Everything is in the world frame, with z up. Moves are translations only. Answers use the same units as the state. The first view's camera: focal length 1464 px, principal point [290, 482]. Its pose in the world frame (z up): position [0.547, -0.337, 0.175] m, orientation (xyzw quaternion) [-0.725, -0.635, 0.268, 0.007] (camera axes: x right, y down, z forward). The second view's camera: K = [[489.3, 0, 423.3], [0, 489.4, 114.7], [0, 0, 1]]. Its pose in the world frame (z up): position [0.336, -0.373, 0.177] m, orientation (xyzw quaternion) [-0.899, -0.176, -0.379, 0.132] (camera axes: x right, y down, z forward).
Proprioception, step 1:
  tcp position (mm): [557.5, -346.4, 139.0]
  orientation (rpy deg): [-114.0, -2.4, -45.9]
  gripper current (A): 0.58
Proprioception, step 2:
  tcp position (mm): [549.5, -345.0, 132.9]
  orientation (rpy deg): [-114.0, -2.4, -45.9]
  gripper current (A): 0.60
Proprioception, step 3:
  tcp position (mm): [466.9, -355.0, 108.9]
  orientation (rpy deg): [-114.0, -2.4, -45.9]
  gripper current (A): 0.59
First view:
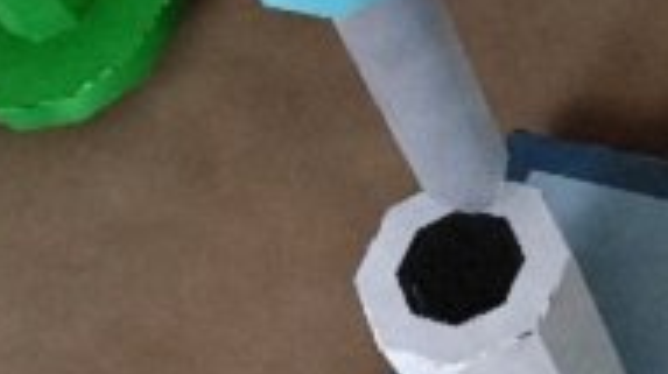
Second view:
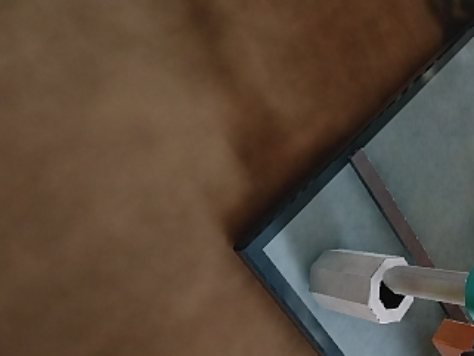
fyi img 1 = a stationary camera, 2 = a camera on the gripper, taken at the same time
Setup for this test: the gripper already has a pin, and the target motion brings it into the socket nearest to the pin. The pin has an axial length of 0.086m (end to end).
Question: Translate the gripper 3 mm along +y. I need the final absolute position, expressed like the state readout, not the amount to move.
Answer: [466.9, -352.0, 108.9]
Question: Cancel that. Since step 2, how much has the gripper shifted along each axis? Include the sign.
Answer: [-82.6, -10.0, -24.0]
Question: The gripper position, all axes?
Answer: [466.9, -355.0, 108.9]
